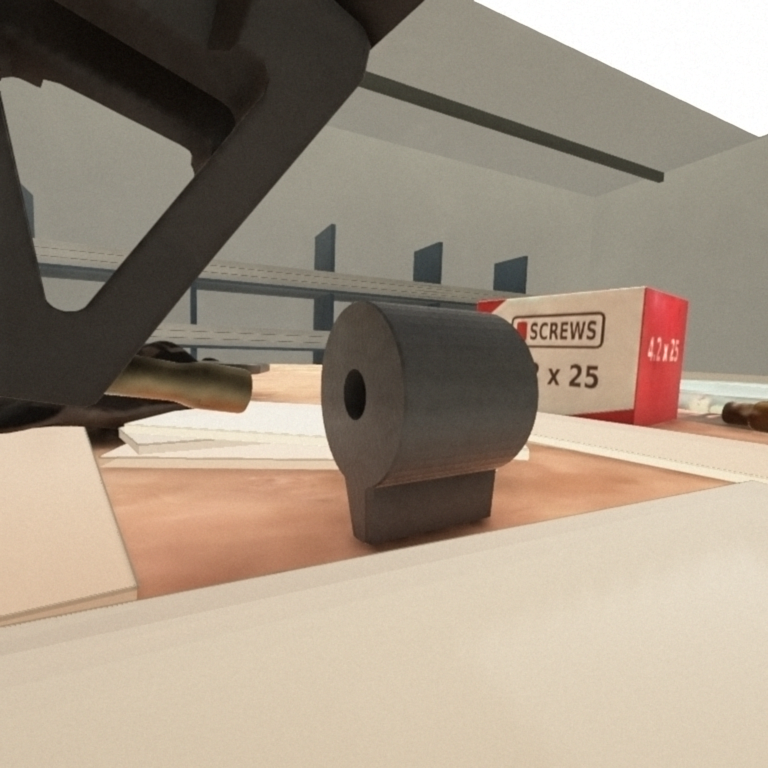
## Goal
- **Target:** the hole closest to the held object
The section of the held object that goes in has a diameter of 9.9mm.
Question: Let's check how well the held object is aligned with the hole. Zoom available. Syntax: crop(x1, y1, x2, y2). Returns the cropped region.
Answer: crop(90, 180, 480, 570)
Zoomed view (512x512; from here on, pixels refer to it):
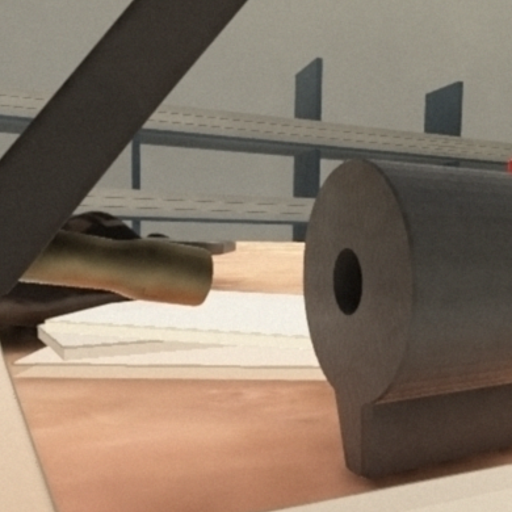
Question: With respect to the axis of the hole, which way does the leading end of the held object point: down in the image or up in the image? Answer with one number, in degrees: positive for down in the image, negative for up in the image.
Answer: 9
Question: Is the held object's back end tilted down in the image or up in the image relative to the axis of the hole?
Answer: Up
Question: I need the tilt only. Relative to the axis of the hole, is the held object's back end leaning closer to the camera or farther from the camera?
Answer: Closer
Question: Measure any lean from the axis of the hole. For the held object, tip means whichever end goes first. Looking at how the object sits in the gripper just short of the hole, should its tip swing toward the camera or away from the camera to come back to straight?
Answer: Its tip should swing 9° toward the camera.
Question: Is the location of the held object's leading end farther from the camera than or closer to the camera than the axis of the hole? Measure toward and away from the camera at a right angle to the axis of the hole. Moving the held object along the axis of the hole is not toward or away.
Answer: Farther
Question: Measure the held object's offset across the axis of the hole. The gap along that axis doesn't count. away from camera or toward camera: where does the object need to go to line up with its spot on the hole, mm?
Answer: toward camera, 6.0 mm
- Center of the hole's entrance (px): (347,281)
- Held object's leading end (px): (203,278)
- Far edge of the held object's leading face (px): (193,278)
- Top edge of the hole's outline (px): (346,247)
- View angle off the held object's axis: 70 degrees
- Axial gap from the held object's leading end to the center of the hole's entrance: 24.0 mm
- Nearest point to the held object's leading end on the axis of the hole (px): (212,285)
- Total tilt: 13 degrees
